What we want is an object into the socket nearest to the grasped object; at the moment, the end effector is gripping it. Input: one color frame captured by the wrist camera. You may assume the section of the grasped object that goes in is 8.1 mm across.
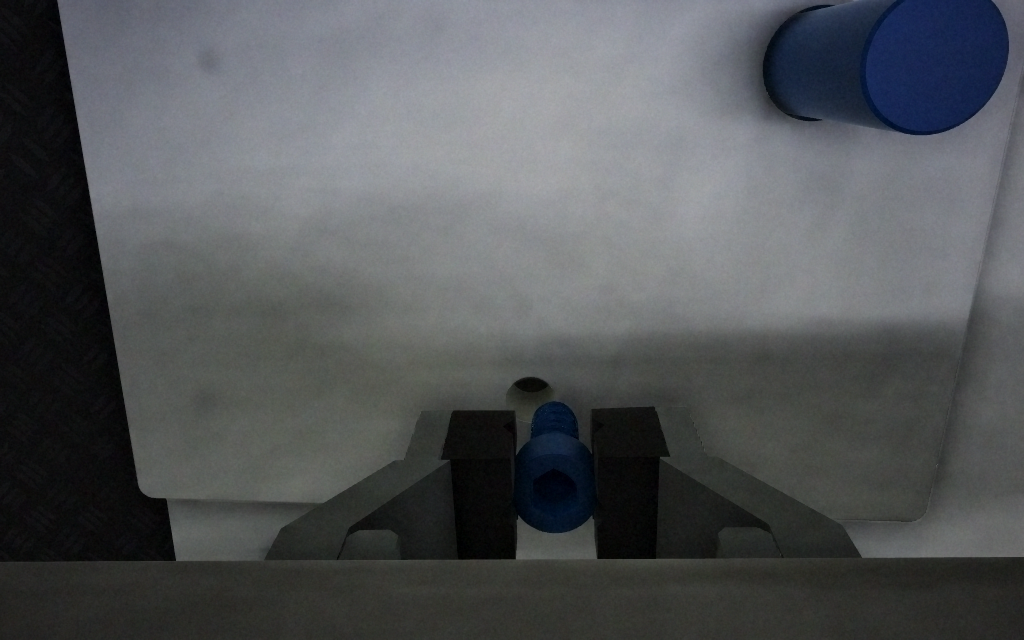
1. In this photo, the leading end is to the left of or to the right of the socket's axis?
Right
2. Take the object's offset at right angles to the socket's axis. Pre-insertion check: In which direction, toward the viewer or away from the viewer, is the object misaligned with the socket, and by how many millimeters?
Away from the viewer, 2.8 mm
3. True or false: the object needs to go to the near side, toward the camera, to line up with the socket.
True
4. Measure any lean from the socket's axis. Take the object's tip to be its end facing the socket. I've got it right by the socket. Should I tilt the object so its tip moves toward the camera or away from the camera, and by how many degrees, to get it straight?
Tip toward the camera, 5°
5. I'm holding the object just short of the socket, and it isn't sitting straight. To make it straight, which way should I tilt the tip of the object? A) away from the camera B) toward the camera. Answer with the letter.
B
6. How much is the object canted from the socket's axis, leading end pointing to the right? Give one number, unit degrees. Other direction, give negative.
1
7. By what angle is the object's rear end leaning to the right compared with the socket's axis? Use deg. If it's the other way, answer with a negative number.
-1
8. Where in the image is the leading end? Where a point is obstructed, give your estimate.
(554, 423)
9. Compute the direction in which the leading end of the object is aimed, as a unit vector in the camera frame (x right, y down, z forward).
[0.06, -0.23, 0.97]
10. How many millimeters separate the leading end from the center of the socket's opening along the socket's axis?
3.6 mm
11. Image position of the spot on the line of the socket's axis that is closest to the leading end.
(530, 408)
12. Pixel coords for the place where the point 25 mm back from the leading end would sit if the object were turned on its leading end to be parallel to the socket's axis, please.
(557, 499)
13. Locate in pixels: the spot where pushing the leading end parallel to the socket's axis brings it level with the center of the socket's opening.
(554, 414)
